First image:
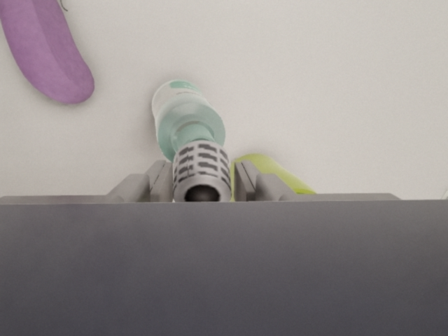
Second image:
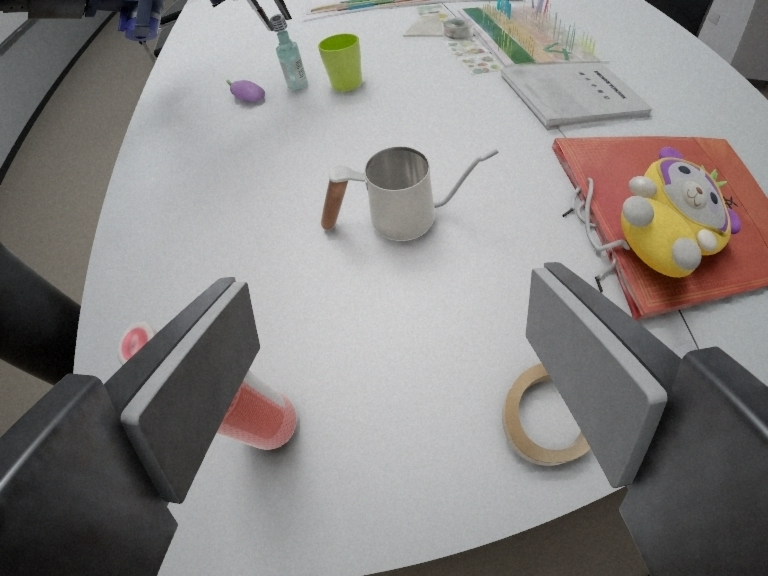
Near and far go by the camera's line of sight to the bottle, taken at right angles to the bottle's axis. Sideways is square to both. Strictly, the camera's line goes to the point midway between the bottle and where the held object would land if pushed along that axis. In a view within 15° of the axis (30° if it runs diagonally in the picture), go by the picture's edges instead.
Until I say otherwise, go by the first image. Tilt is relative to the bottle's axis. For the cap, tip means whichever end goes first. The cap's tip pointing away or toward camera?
toward
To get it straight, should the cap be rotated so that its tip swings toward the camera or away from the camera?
Away from the camera
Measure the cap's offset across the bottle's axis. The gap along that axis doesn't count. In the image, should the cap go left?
No
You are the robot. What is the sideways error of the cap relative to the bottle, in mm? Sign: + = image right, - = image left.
-0.9 mm
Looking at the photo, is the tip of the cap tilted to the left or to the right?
To the right.
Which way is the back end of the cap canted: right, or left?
It's canted left.
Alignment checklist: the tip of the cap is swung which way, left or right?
right
